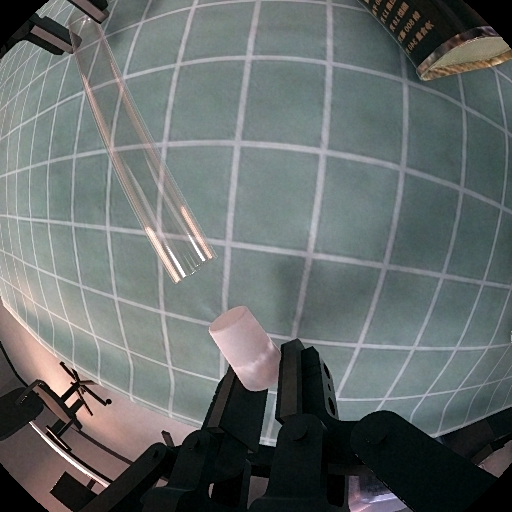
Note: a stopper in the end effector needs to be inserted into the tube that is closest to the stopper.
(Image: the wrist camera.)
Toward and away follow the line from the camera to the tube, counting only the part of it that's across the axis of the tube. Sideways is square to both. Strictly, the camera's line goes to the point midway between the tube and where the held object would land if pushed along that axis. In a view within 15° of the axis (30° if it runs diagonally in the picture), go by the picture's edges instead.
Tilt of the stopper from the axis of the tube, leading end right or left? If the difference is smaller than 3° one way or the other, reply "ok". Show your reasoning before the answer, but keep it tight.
Leading end at (227, 318)
20 mm back along its center line: (255, 359)
If it were straight, that would be at (255, 358)
The difference has a component of 0.2 px right
At about 2.64 px/mm, that's 0.2 / 2.64 = 0.1 mm
Its back end leans asin(0.1 / 20) = 0° that way
So: ok

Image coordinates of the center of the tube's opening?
(195, 270)

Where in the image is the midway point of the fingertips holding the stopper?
(273, 375)

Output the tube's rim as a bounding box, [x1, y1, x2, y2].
[176, 257, 215, 282]

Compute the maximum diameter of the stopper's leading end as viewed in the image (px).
46

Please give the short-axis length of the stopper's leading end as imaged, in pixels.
14

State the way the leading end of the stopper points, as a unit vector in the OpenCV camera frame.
[-0.50, -0.86, -0.15]

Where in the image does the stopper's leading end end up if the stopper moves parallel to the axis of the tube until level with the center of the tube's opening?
(197, 272)
